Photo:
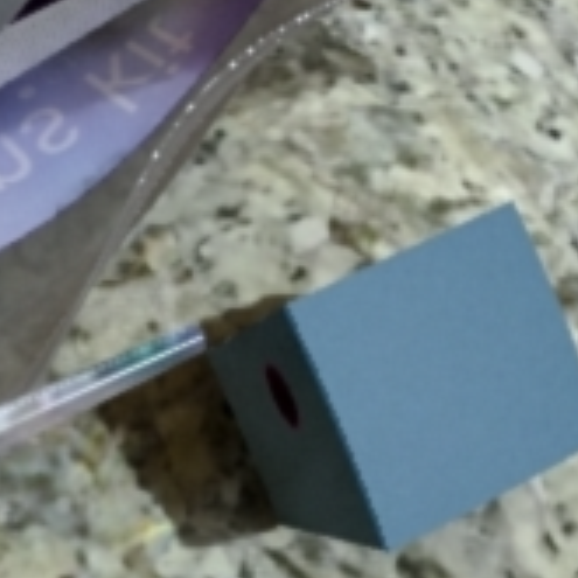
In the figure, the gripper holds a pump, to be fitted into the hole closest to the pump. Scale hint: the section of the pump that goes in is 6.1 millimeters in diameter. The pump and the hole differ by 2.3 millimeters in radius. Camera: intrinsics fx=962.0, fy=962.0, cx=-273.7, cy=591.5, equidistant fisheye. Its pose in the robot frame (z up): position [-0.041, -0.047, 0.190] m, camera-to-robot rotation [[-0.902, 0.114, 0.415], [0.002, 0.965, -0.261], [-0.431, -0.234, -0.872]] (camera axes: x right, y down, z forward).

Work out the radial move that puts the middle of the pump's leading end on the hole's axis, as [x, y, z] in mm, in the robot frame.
[-3.6, 11.3, -7.7]

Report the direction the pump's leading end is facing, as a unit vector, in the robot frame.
[-0.95, -0.32, -0.01]

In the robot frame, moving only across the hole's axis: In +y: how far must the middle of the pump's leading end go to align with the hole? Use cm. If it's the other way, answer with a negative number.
1.1

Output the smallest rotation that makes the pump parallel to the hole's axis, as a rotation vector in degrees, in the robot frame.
[0, 1, -1]

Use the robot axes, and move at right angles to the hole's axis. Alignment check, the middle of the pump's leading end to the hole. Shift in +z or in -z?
-z

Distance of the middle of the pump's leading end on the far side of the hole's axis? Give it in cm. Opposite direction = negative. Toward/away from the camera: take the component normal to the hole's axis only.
-0.3
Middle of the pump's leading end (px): (204, 334)
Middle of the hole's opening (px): (282, 396)
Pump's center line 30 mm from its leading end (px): (37, 413)
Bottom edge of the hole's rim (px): (295, 427)
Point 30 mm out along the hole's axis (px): (120, 472)
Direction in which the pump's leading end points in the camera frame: [0.86, -0.41, -0.30]
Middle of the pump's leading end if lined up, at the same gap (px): (238, 416)
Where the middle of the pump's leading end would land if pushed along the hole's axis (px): (248, 313)
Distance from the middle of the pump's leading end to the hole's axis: 1.4 cm
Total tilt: 1°
